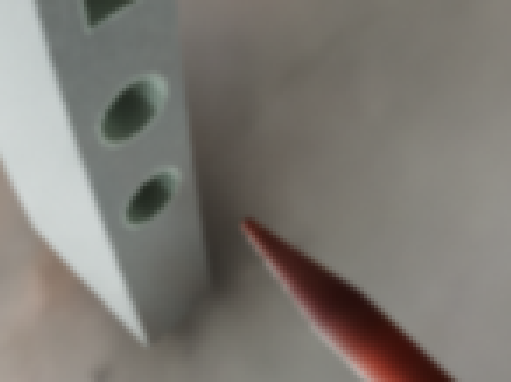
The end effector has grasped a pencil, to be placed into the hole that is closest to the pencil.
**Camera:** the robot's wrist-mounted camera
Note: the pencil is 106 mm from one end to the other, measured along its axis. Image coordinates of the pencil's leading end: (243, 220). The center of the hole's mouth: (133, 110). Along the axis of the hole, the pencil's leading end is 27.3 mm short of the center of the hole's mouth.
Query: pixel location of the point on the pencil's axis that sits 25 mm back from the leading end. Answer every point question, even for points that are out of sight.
(385, 355)

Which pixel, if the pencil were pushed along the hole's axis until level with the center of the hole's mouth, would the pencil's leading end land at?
(115, 100)

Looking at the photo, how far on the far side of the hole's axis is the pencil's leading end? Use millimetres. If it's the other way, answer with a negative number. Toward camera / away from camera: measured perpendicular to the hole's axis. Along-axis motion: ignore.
-5

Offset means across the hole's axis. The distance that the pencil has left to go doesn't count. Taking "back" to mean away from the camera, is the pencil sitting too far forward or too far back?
too far forward

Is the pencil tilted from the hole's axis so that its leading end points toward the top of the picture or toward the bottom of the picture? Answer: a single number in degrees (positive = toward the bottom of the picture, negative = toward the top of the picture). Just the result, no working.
-1

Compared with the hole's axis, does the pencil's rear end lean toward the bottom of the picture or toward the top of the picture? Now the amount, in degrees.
down, 1°
